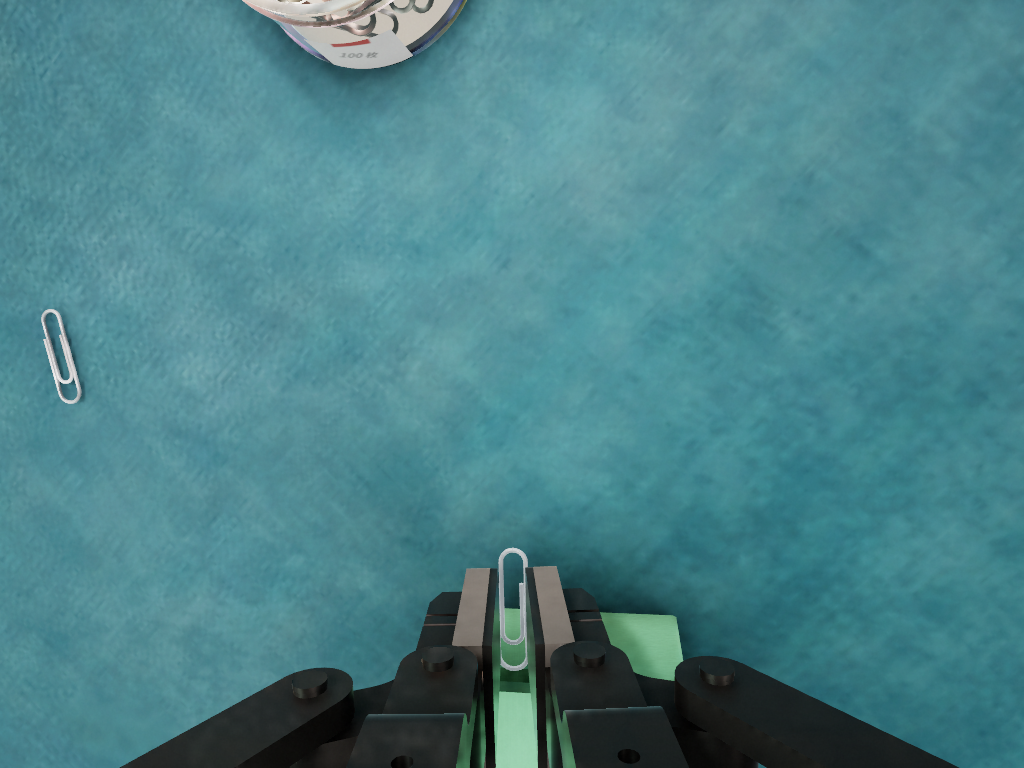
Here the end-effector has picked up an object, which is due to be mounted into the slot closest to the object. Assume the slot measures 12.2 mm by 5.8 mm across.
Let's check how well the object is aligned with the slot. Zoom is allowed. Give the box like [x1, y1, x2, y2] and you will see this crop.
[400, 550, 600, 750]
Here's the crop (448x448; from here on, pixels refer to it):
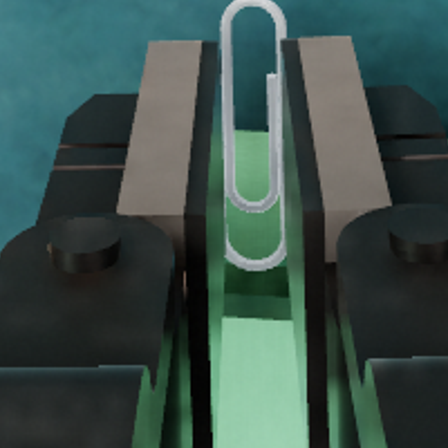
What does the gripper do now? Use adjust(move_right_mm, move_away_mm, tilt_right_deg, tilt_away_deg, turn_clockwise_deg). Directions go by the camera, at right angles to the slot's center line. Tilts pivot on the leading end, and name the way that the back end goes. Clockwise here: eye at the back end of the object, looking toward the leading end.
adjust(0.2, -0.2, 0, 1, 2)
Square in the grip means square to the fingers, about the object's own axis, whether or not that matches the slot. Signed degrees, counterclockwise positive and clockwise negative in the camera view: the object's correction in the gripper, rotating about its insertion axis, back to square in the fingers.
7.6°
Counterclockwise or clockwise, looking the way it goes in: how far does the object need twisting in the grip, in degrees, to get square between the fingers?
counterclockwise, 7.6 degrees
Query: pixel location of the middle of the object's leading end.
(255,270)
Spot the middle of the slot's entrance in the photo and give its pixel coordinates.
(257,279)
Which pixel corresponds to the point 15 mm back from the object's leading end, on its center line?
(251,124)
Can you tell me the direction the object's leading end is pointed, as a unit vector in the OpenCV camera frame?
[0.03, 0.99, 0.11]
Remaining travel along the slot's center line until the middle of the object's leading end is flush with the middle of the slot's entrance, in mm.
0.9 mm
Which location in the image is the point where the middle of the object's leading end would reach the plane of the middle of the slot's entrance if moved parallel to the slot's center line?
(255,278)
